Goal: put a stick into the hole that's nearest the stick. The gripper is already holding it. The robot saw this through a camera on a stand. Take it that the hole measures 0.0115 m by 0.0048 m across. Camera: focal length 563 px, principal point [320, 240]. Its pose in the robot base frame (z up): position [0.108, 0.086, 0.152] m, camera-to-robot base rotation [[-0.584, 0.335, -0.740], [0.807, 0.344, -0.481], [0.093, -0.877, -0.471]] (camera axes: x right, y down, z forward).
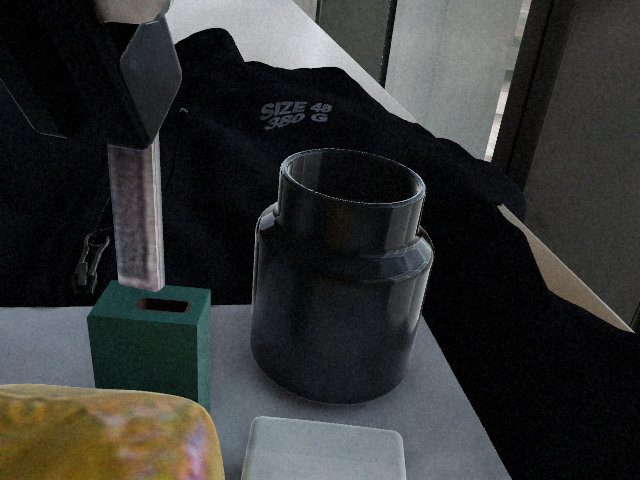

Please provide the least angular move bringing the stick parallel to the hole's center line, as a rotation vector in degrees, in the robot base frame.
[0, 1, 0]
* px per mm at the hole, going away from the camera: 2.3
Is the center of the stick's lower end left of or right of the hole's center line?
left
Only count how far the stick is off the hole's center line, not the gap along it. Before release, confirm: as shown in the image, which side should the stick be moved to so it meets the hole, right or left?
Right
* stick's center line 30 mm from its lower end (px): [134, 165]
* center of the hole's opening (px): [163, 305]
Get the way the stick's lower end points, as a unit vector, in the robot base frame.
[0.01, 0.01, -1.00]
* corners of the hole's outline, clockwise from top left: [143, 297], [189, 301], [184, 312], [137, 308]
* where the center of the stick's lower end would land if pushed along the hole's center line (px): [143, 313]
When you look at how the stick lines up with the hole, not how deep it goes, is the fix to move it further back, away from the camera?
Yes
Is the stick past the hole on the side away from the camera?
No
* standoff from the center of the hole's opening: 8.1 mm
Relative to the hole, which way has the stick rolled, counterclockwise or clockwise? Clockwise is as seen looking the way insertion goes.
clockwise
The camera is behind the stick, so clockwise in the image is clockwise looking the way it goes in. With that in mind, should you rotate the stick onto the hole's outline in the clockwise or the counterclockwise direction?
Rotate it in the counterclockwise direction.
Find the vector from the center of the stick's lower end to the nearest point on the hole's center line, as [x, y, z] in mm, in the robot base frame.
[-5.6, 0.6, 0.0]
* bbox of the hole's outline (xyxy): [137, 297, 189, 312]
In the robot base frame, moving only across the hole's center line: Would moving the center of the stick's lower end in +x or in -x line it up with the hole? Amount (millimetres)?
-x, 5.6 mm
